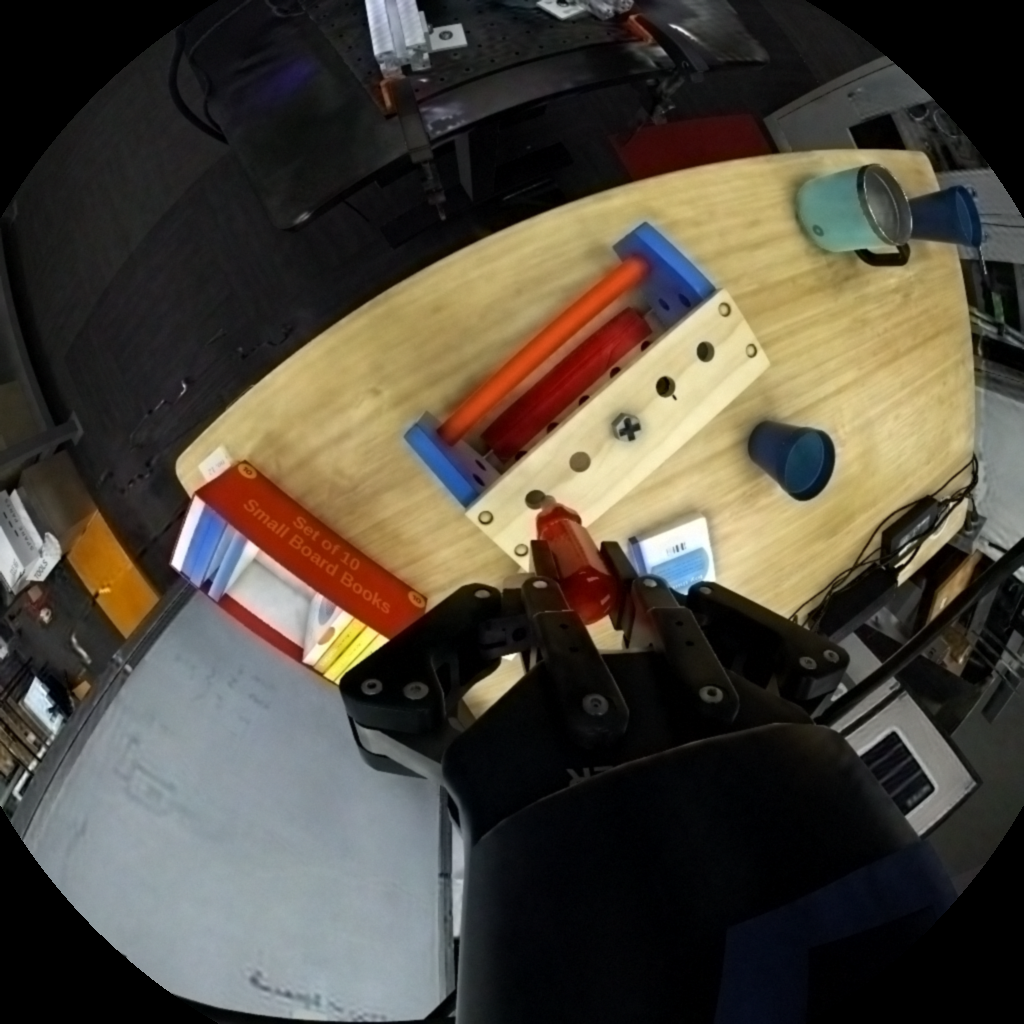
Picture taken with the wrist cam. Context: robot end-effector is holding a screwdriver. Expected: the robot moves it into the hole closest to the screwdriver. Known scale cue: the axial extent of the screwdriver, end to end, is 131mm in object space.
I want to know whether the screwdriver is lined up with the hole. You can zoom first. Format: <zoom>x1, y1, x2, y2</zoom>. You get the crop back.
<zoom>480, 450, 580, 550</zoom>
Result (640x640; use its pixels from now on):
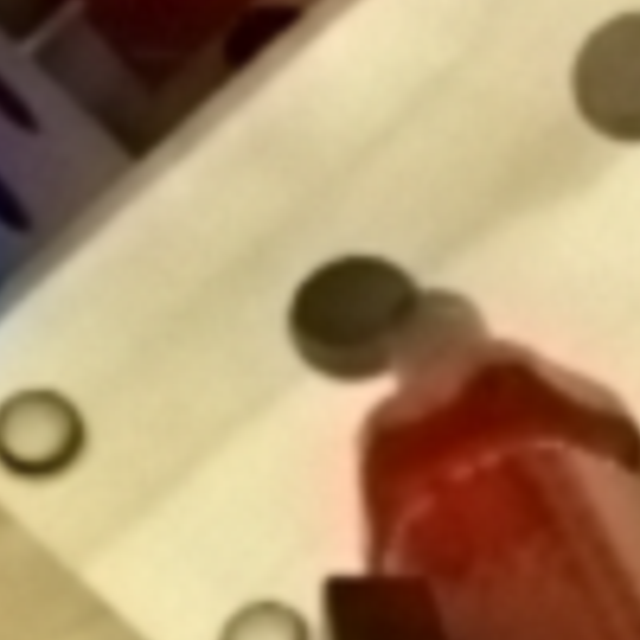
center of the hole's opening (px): (357,319)
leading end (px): (421,305)
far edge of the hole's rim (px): (377,377)
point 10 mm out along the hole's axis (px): (368,355)
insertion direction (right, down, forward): [-0.06, -0.41, 0.91]
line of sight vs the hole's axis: 24 degrees
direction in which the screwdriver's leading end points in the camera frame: [-0.04, -0.31, 0.95]
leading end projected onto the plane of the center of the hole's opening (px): (401,247)
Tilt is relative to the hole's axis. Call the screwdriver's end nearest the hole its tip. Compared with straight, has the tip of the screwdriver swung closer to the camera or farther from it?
farther
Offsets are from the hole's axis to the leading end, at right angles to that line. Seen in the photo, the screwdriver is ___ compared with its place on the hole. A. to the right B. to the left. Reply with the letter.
A
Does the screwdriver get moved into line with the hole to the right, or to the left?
left
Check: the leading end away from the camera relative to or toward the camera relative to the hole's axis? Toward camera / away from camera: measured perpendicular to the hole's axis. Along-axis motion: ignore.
toward
